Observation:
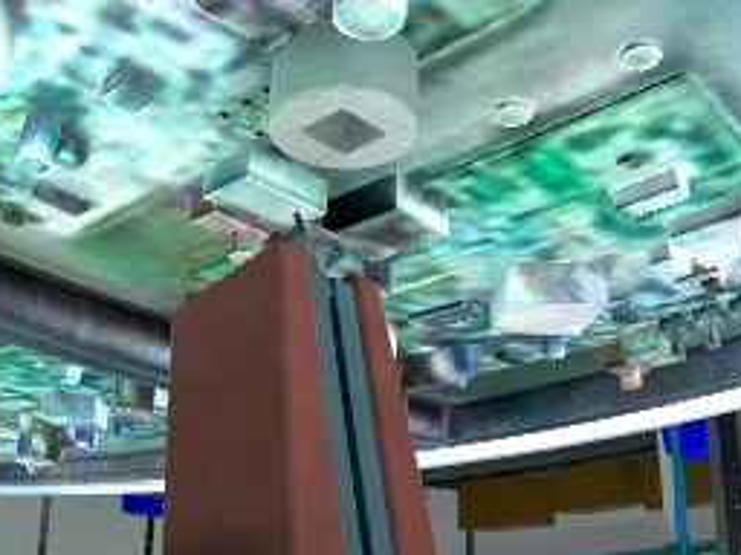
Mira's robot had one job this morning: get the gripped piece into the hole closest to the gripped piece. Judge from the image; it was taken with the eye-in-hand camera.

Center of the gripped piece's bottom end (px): [303, 231]
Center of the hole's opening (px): [343, 132]
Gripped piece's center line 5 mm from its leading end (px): [310, 262]
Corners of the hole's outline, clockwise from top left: [298, 131], [342, 108], [388, 134], [344, 155]
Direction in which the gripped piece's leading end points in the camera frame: [-0.20, -0.65, 0.73]
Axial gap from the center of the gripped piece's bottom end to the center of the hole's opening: 5.9 mm
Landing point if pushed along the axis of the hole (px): [305, 189]
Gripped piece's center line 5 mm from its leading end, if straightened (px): [301, 269]

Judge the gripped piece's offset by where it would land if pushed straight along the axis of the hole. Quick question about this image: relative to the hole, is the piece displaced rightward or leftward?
It's displaced leftward.

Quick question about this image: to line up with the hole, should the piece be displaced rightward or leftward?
It should be displaced rightward.

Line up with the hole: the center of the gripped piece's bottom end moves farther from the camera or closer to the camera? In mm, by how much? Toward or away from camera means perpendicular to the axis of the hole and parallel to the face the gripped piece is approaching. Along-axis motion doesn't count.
14.2 mm closer

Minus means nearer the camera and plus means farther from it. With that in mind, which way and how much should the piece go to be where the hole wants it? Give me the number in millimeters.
-14.2 mm

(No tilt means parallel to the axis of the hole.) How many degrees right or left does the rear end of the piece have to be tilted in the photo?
12° left.

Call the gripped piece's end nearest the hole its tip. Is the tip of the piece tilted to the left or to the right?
The tip is tilted to the left.

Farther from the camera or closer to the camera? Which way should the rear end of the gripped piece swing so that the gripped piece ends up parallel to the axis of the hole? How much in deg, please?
16° farther
